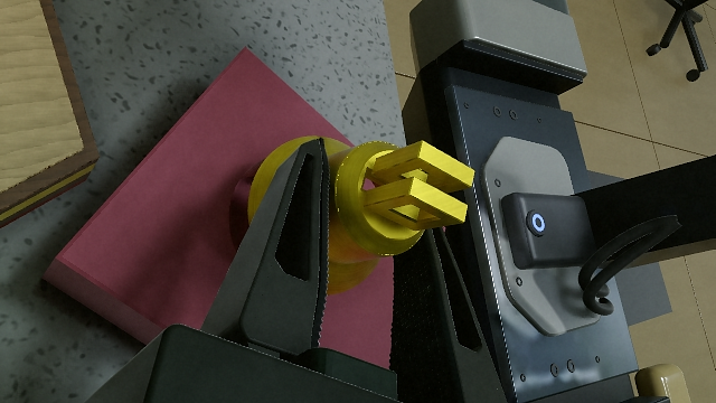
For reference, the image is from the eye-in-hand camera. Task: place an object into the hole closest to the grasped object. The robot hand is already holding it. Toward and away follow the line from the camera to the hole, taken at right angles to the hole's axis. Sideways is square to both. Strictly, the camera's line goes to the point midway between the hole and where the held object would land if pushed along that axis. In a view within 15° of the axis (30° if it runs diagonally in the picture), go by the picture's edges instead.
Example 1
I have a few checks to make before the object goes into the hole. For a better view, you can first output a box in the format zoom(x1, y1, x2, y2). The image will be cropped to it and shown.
zoom(160, 63, 500, 403)
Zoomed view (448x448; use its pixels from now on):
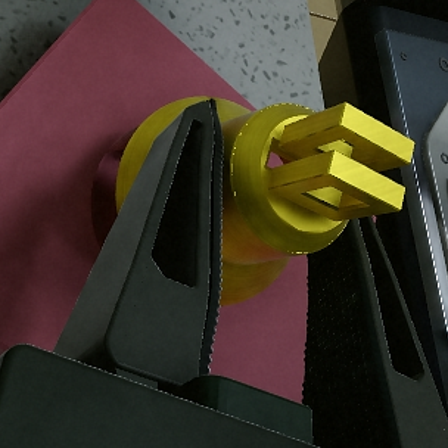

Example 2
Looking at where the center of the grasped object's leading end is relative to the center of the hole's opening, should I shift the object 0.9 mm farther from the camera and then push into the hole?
No. Tilt the object's back end 6 degrees up in the image and 6 degrees farther from the camera, pivoting on its leading end. Then make that move, and push it straight in.
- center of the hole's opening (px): x=185, y=213
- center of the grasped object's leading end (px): x=215, y=199
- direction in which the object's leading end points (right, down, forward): [-0.53, 0.15, 0.83]
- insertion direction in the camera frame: [-0.57, 0.28, 0.77]
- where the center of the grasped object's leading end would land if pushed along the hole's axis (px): x=183, y=215
